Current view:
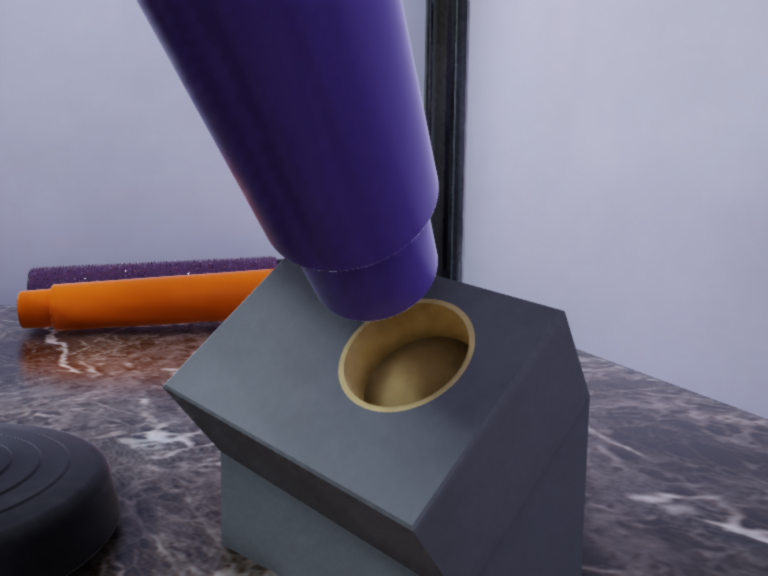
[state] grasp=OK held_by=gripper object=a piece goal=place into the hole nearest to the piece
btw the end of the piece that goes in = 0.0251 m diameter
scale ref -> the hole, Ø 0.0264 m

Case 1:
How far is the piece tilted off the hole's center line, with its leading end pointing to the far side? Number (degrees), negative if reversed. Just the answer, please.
13
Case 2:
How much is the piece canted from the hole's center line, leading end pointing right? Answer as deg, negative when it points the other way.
-4
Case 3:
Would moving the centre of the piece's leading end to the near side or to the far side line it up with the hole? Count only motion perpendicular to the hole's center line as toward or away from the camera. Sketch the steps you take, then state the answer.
Leading end at (375, 270), hole at (405, 352)
Gap along the axis ≈ 16.0 mm
Pushed straight in, it lands at (403, 325)
Its miss has a component of 24.5 px to the far side
Scale that way ≈ 3.42 px/mm
Offset = 24.5 / 3.42 = 7.2 mm
Answer: Near side
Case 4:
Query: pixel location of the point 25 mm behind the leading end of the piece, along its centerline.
(343, 181)
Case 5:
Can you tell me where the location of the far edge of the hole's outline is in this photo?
(385, 312)
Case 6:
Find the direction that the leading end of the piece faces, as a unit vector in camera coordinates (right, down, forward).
[0.21, 0.57, 0.79]
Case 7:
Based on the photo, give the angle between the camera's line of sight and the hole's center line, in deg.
45
